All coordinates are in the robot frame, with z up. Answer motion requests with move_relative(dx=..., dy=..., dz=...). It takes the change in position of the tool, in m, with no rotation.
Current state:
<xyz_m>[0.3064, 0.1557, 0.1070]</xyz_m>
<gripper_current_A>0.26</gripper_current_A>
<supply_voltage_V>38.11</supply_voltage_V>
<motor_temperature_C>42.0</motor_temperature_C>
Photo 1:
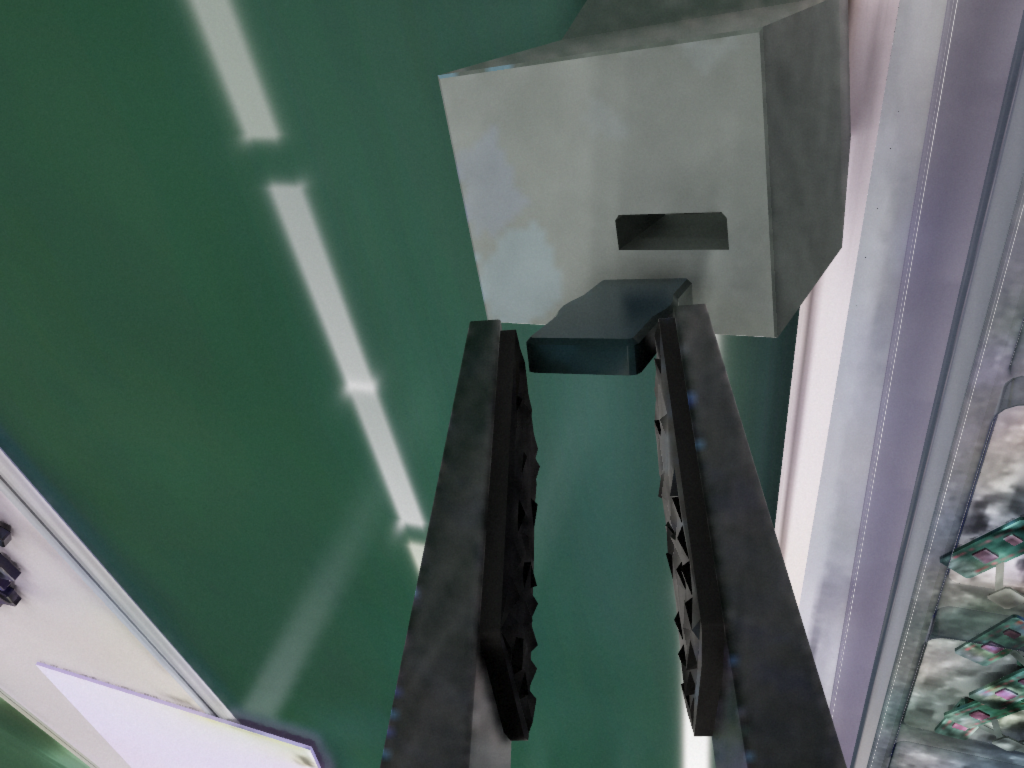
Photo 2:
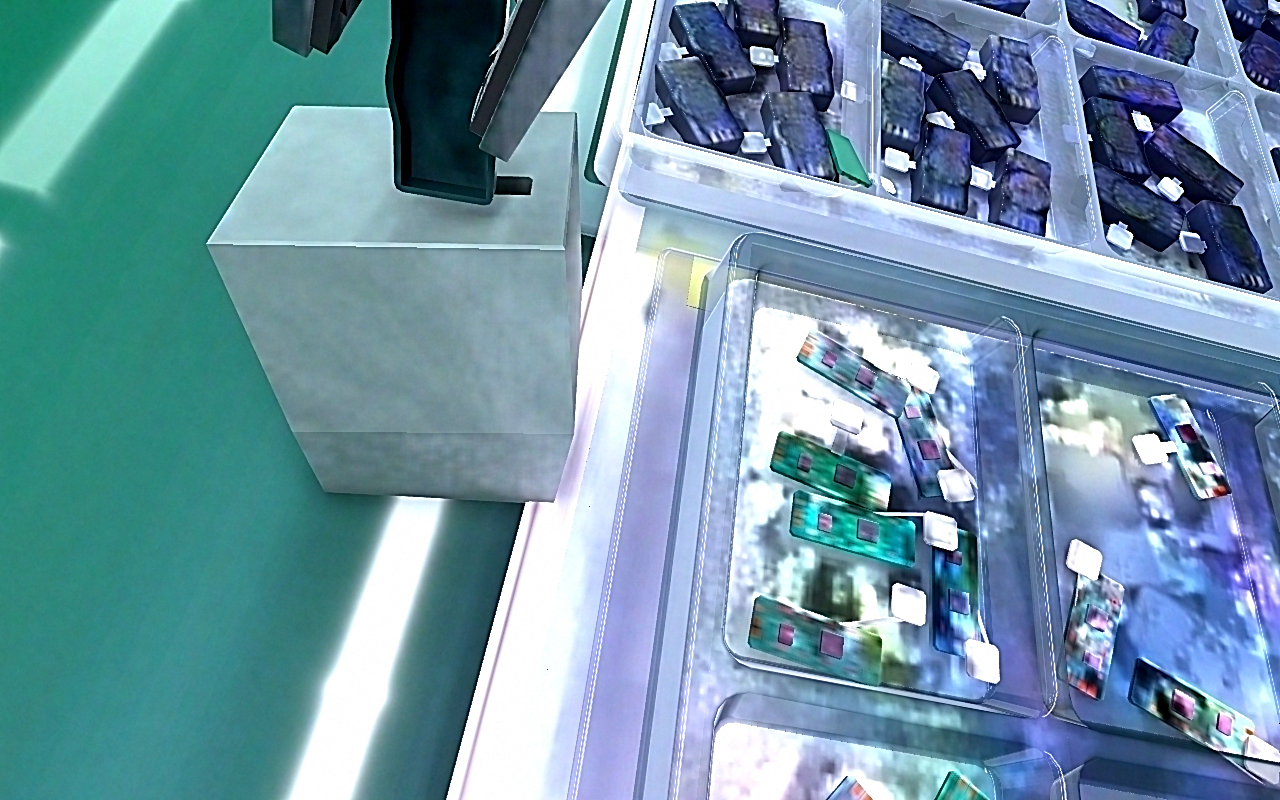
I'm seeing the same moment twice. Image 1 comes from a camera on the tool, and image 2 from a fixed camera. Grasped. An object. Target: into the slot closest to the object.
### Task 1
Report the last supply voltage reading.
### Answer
38.11 V

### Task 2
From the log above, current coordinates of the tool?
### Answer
[0.3064, 0.1557, 0.1070]
